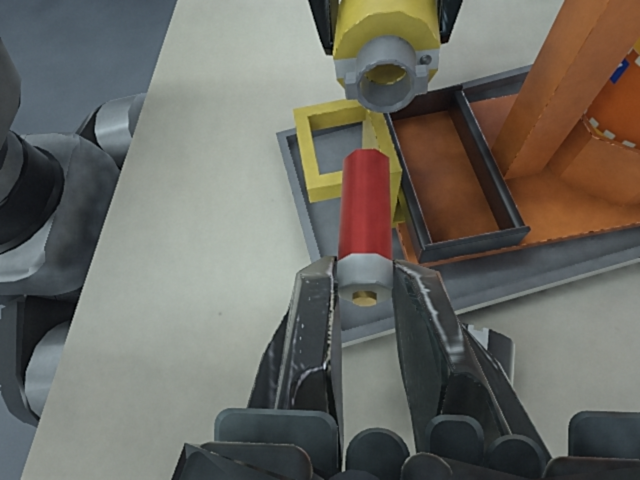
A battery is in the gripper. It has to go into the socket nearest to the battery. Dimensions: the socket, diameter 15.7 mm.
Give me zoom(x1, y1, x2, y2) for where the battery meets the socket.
zoom(220, 0, 560, 340)
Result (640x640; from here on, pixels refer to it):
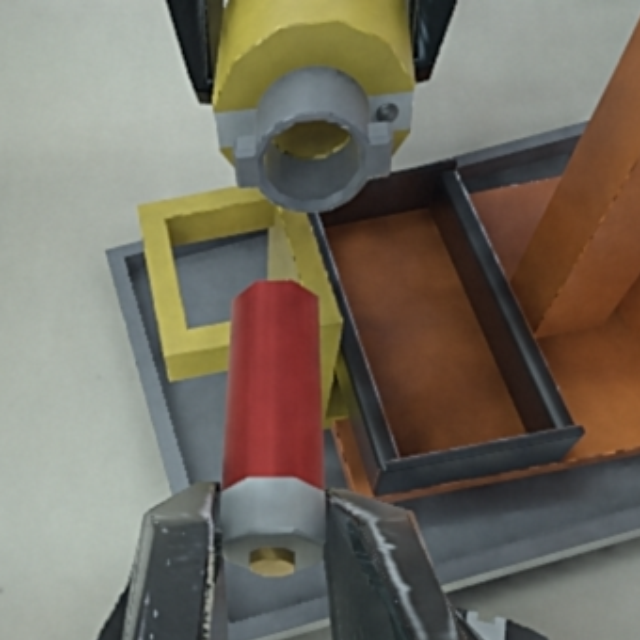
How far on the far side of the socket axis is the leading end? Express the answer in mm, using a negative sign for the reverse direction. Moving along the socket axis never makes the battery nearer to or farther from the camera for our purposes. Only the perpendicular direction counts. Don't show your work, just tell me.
10.3
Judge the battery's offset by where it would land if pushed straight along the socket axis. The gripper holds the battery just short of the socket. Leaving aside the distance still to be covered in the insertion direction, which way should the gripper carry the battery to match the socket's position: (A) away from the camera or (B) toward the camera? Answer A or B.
B
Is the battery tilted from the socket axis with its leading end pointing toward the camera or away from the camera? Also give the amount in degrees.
1 degree away
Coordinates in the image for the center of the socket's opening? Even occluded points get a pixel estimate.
(311, 166)
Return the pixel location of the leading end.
(275, 307)
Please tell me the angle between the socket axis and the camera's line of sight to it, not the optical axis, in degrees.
38
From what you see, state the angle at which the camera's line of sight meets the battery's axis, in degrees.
48
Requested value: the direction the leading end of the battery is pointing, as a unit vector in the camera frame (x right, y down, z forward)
[0.07, -0.86, 0.51]
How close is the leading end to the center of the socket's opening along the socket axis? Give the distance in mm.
21.5 mm
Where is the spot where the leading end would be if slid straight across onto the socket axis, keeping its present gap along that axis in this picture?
(311, 260)
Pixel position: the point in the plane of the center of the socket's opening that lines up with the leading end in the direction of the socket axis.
(279, 216)
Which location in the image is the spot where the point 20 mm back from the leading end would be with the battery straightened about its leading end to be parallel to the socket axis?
(271, 407)
